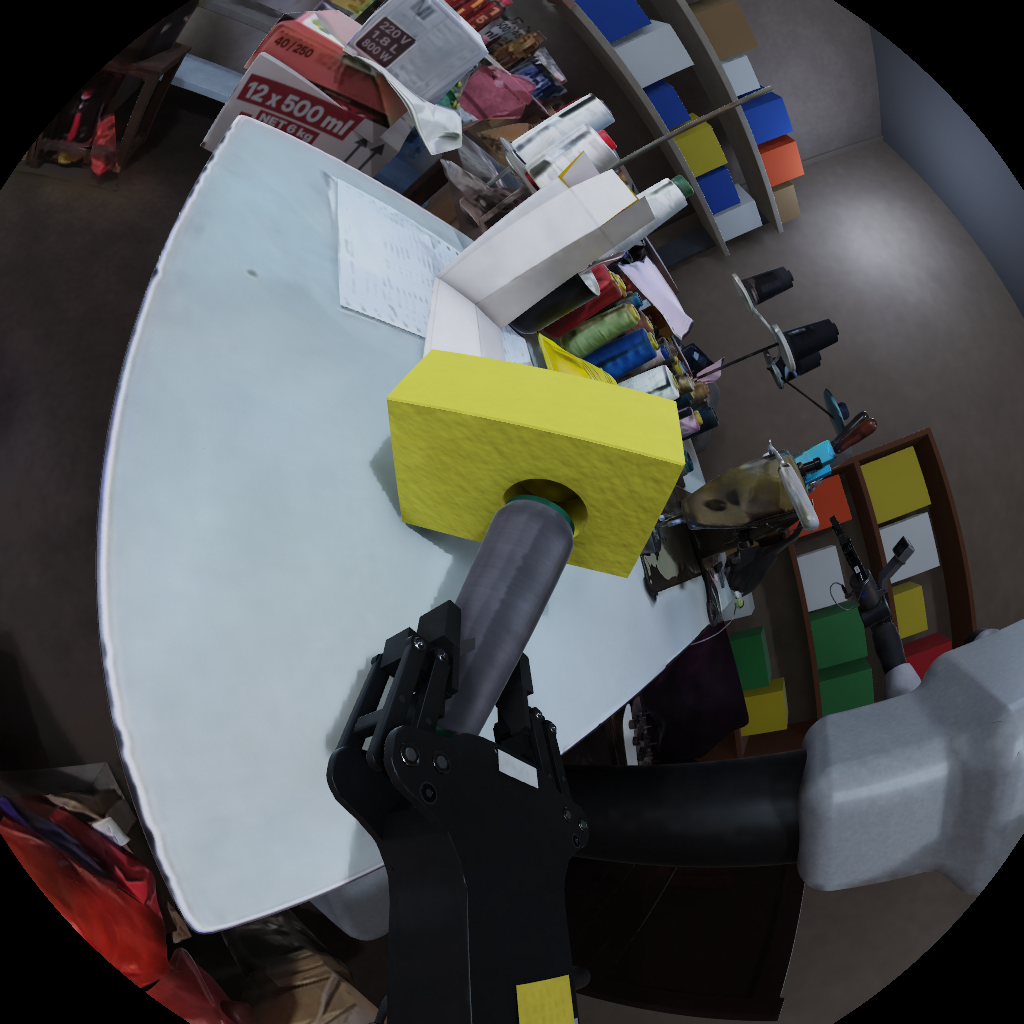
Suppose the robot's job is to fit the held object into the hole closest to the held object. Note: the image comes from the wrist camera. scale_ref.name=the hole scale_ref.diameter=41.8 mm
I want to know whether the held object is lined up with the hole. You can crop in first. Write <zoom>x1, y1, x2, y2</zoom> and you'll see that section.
<zoom>320, 410, 710, 800</zoom>
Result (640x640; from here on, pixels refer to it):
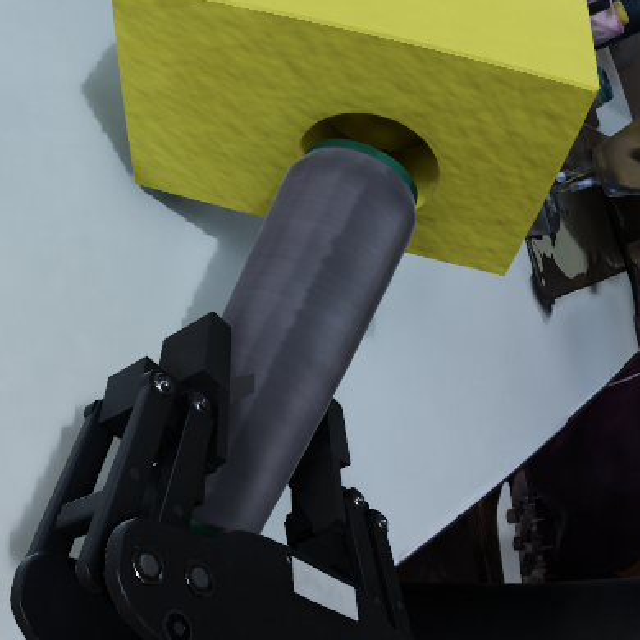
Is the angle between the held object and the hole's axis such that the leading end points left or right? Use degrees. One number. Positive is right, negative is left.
8
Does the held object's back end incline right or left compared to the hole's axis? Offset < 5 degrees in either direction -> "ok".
Left
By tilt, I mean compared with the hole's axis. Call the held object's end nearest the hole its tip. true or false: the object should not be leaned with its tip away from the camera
false
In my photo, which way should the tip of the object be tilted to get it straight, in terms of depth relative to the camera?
Away from the camera
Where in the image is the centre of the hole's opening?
(367, 168)
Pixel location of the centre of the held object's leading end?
(359, 182)
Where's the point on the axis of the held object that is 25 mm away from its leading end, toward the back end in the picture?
(326, 253)
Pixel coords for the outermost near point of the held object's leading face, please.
(367, 144)
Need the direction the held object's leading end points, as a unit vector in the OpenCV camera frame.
[0.38, -0.73, 0.56]
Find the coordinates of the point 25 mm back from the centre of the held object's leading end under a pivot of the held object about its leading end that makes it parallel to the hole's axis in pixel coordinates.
(340, 250)
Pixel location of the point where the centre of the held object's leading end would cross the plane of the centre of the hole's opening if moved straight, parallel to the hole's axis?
(363, 166)
